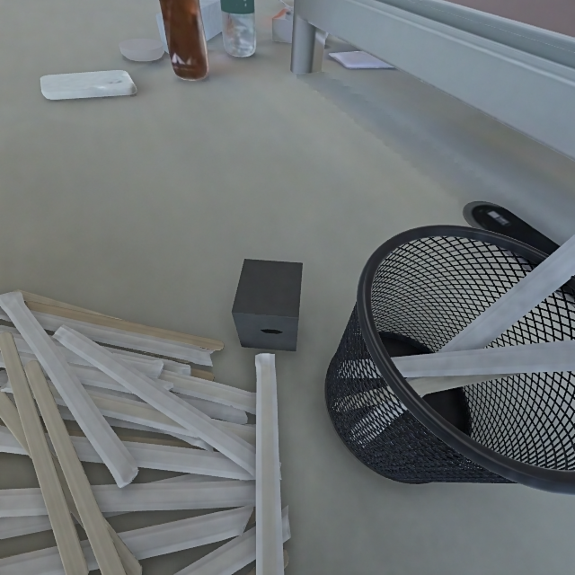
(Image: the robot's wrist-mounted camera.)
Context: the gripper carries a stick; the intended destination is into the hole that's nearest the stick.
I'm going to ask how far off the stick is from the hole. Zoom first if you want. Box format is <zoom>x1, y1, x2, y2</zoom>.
<zoom>210, 320, 340, 450</zoom>
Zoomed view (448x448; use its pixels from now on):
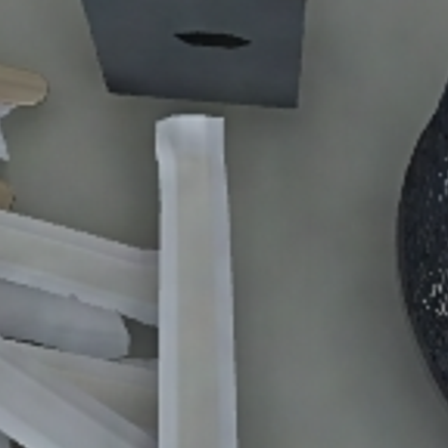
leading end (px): [190, 116]
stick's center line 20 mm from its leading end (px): [192, 246]
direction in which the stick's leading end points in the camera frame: [-0.06, -0.81, 0.59]
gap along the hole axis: 14 mm
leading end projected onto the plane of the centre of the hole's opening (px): [201, 37]
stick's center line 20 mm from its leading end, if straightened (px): [171, 245]
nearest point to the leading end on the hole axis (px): [200, 119]
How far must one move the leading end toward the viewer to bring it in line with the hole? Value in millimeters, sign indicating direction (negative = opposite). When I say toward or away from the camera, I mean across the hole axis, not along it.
0
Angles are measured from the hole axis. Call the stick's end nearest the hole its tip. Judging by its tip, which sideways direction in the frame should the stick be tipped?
Right
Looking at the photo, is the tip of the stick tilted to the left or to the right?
To the left.
